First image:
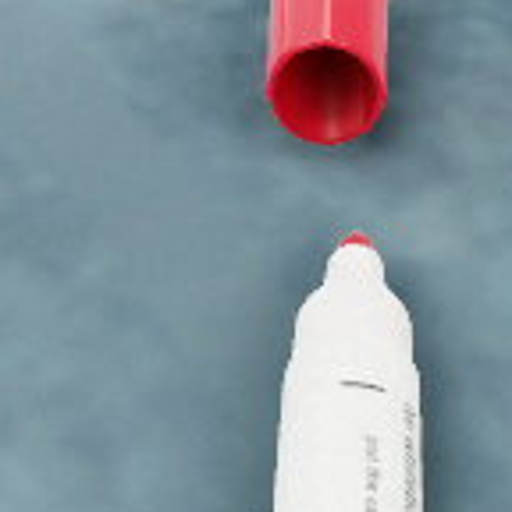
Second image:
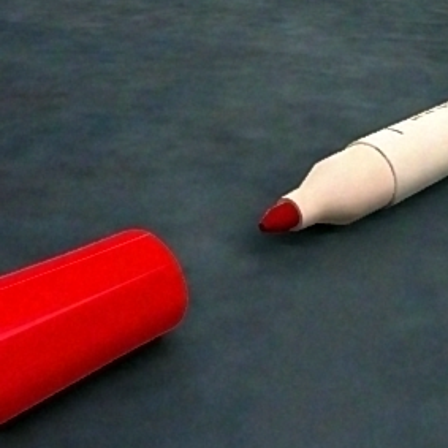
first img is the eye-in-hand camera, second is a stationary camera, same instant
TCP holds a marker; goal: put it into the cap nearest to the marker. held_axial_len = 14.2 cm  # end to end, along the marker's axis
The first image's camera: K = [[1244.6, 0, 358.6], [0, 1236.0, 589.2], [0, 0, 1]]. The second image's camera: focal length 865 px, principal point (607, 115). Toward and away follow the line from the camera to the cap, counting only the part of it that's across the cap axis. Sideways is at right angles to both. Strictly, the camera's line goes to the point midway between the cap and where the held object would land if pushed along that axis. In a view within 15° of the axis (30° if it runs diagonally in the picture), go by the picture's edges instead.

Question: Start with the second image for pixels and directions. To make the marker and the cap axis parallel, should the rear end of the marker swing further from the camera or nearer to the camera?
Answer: further
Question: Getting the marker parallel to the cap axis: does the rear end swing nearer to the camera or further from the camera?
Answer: further
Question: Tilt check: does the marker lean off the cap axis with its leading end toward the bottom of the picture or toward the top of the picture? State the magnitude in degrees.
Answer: 1° down
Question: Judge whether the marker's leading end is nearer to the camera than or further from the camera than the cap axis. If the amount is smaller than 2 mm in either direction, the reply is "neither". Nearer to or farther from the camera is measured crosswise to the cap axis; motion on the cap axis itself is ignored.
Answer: further
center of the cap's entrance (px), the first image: (325, 94)
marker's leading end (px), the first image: (356, 236)
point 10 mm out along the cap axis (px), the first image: (323, 140)
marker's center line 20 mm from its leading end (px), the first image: (352, 346)
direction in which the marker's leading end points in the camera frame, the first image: [0.02, -0.79, 0.62]
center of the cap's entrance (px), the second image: (150, 279)
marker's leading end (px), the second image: (262, 227)
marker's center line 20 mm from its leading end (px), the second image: (346, 187)
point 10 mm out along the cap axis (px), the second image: (209, 252)
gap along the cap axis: 24 mm
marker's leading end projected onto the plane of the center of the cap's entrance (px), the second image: (130, 287)
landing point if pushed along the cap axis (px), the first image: (357, 118)
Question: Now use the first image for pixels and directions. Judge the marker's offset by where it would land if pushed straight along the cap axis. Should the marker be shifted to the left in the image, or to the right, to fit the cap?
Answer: It should be shifted to the left.
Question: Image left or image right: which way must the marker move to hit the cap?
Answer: Image left
